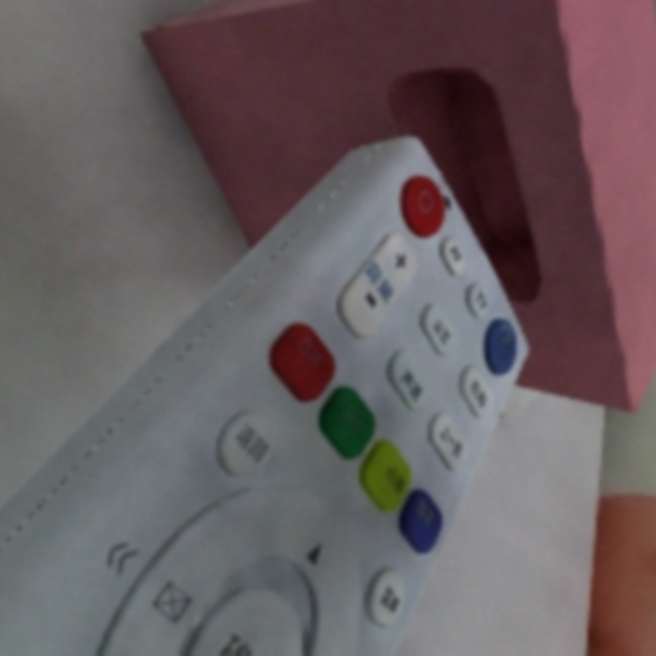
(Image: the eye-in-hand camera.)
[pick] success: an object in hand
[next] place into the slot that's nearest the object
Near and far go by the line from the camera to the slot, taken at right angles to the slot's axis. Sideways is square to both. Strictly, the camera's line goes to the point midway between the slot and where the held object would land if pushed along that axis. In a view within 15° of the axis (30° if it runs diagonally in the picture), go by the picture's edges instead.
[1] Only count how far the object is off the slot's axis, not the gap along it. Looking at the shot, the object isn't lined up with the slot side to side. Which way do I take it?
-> Left

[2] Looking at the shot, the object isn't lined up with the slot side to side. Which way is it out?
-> Right
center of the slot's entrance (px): (468, 196)

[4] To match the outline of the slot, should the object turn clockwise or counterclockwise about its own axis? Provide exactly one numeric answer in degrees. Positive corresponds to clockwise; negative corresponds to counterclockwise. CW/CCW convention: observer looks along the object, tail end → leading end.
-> 8

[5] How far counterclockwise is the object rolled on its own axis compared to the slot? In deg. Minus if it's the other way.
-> 8
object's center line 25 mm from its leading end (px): (382, 350)
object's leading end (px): (448, 249)
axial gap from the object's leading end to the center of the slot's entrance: 0.0160 m
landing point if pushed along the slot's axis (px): (490, 204)

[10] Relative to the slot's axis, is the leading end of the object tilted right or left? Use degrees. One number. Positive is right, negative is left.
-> -7

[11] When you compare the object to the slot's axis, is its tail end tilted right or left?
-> right
